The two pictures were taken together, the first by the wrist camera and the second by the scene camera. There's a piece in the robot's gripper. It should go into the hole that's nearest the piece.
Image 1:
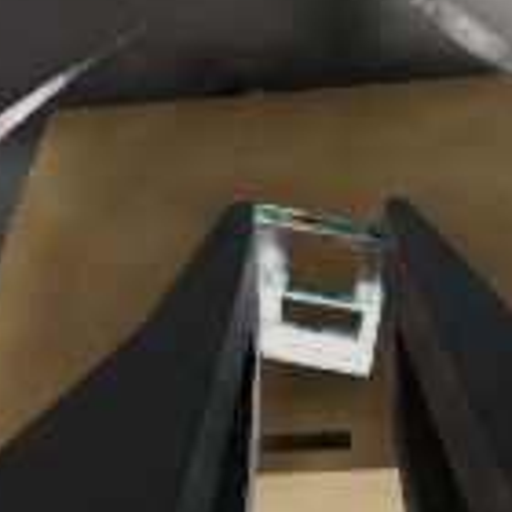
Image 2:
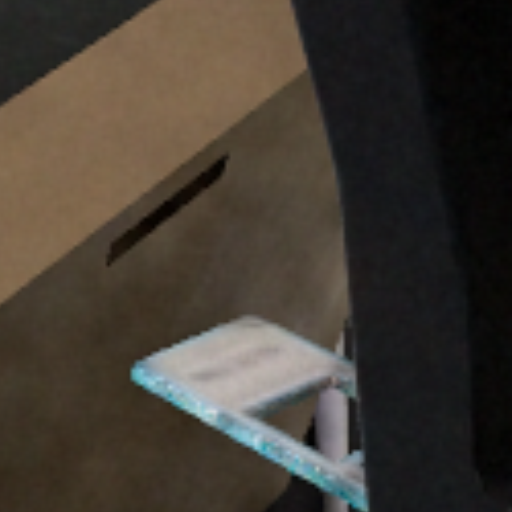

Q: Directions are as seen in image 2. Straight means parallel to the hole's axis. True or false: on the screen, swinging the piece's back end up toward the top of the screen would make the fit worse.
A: True
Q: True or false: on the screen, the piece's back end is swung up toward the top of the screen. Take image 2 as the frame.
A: True
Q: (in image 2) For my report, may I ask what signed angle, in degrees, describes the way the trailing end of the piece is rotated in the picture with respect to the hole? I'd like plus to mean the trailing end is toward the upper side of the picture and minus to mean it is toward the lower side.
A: +2°
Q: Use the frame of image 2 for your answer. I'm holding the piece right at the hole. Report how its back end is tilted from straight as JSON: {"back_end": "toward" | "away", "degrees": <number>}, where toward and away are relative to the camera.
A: {"back_end": "toward", "degrees": 14}
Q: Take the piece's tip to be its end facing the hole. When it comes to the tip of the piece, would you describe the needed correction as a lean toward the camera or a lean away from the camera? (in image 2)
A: Toward
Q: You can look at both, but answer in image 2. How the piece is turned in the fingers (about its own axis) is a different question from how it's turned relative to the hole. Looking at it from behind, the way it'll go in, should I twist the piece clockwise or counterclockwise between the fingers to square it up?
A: counterclockwise
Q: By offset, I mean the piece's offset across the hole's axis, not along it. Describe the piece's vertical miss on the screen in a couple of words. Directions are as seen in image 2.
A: Too far down
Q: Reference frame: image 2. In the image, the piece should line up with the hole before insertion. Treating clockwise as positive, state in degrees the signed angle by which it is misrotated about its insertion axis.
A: +10°
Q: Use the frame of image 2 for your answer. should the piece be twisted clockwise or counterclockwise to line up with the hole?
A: counterclockwise
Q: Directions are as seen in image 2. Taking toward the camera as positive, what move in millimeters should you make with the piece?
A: 2.1 mm
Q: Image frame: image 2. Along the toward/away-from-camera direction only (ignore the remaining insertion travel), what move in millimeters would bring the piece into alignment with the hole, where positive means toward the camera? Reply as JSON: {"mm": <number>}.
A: {"mm": 2.1}
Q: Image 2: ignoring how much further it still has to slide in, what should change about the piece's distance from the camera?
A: make it closer
